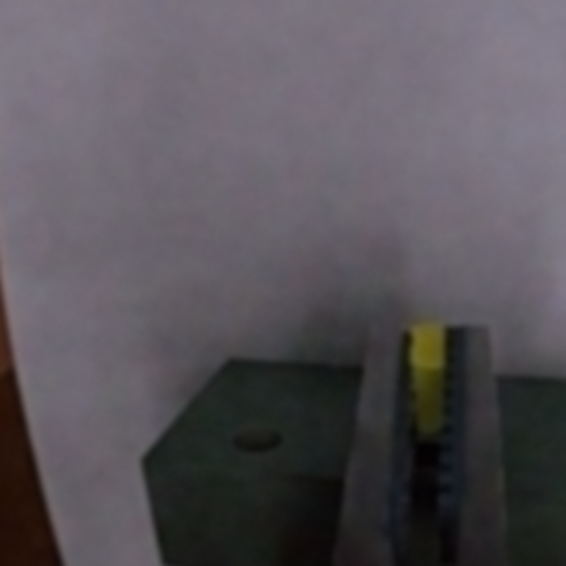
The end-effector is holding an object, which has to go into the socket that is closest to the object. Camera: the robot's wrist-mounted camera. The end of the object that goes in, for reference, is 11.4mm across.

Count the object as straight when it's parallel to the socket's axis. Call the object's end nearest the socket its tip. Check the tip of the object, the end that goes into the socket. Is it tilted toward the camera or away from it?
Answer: Away from it
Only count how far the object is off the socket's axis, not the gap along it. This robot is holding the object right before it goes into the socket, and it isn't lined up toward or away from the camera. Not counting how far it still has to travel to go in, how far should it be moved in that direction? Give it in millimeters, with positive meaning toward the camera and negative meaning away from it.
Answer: +4 mm
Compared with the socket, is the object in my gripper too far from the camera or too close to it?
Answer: It's too far from the camera.
